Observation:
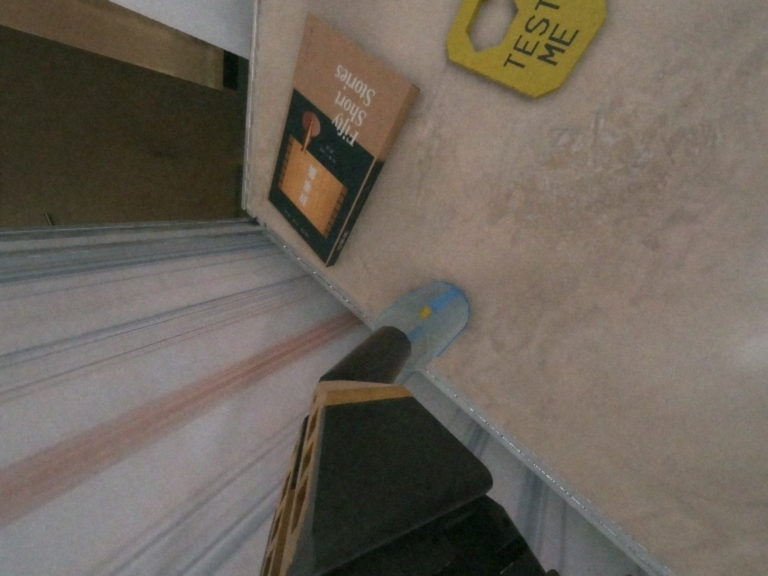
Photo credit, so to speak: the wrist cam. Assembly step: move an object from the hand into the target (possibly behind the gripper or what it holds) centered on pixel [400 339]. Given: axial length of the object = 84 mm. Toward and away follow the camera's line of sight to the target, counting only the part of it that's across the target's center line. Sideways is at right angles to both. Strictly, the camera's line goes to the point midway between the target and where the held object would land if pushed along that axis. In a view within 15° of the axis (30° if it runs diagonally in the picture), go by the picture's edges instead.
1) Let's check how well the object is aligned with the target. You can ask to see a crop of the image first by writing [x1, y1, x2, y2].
[300, 280, 440, 420]
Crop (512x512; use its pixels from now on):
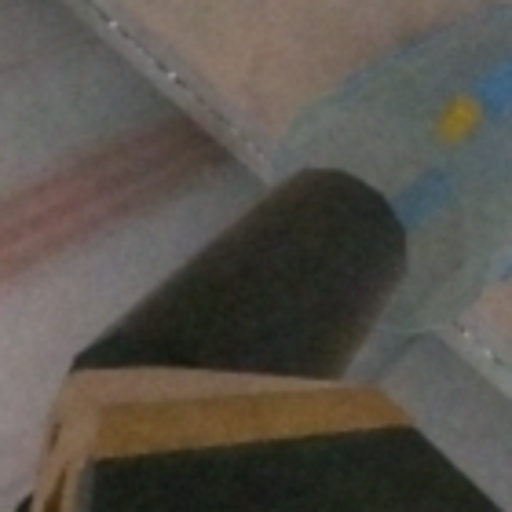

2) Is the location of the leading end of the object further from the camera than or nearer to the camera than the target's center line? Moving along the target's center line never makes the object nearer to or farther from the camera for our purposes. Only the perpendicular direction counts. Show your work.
Leading end at (331, 243), target at (366, 219)
Gap along the axis ≈ 5.4 mm
Pushed straight in, it lands at (346, 232)
Its miss has a component of 24.5 px further from the camera
Scale that way ≈ 3.57 px/mm
Offset = 24.5 / 3.57 = 6.9 mm
Answer: further

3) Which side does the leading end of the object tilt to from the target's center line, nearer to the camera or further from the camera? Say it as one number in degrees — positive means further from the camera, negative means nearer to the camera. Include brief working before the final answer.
Leading end at (331, 243)
30 mm back along its center line: (270, 314)
If it were straight, that would be at (234, 316)
The difference has a component of 26.1 px nearer to the camera
At about 3.65 px/mm, that's 26.1 / 3.65 = 7.2 mm
Its back end leans asin(7.2 / 30) = 14° that way, so its leading end points further from the camera
Answer: 14

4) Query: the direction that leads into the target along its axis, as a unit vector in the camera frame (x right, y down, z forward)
[0.59, -0.25, 0.76]

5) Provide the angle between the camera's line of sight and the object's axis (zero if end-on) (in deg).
32°

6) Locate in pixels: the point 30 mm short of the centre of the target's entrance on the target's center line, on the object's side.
(274, 288)

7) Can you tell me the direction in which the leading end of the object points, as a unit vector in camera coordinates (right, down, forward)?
[0.37, -0.20, 0.91]
